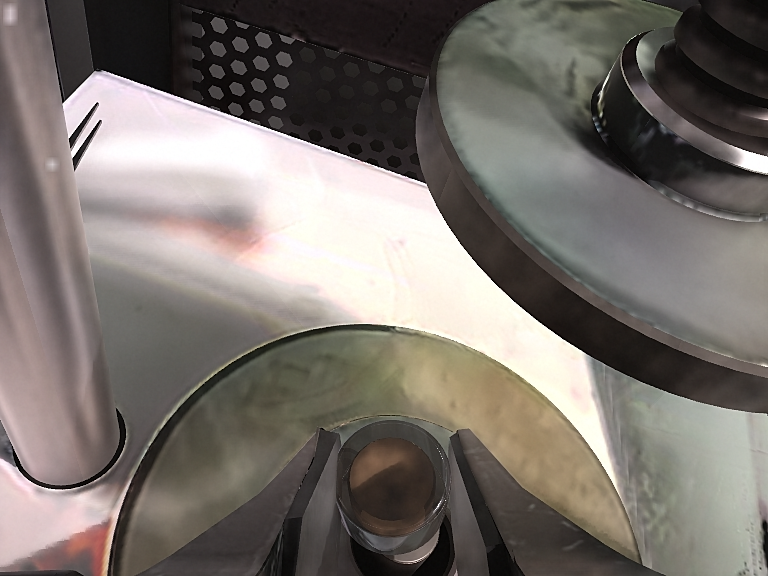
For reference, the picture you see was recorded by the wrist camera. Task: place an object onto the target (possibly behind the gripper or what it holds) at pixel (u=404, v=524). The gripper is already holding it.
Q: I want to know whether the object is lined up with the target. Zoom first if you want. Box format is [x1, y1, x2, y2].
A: [260, 356, 480, 576]
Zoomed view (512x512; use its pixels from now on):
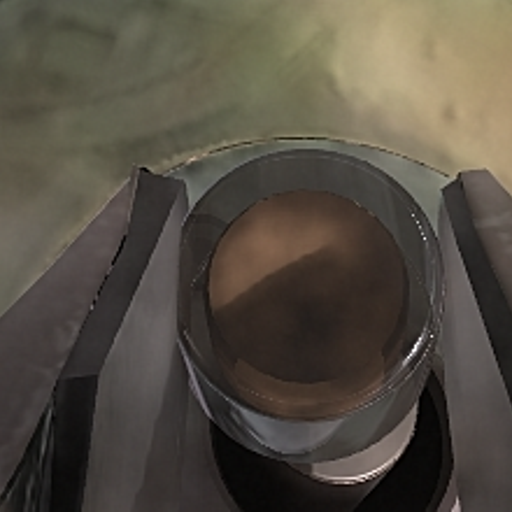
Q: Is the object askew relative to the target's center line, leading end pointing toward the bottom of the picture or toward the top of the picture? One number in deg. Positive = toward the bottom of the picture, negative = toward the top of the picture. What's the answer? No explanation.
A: -5
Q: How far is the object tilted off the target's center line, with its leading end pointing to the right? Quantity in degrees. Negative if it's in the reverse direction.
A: 14
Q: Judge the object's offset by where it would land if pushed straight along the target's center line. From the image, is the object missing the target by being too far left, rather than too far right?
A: Yes
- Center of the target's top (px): (335,392)
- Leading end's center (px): (307,330)
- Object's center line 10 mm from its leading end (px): (306,298)
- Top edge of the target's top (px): (334,307)
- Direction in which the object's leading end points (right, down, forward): [0.02, 0.55, 0.84]
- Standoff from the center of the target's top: 0.017 m
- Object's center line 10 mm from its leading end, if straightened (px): (332,291)
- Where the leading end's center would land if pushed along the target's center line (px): (271,388)
